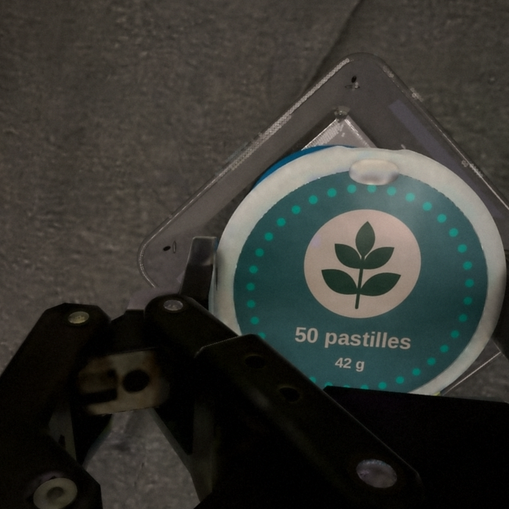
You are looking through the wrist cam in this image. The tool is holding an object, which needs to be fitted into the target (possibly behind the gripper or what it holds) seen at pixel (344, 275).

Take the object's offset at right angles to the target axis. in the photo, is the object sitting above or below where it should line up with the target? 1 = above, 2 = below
1
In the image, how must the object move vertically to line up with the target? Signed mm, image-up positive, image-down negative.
-1.4 mm
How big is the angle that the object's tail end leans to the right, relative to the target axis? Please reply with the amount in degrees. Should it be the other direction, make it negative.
4.6
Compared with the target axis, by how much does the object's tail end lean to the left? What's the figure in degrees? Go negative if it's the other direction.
-4.6
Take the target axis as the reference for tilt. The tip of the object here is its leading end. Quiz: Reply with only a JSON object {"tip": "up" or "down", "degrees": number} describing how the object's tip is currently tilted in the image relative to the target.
{"tip": "up", "degrees": 8.2}
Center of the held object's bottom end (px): (354, 286)
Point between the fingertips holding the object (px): (345, 261)
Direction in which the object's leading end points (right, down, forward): [0.06, -0.28, 0.96]
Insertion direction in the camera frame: [0.14, -0.14, 0.98]
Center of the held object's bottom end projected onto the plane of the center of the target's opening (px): (348, 270)
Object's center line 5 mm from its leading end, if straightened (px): (356, 290)
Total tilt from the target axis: 9.4 degrees
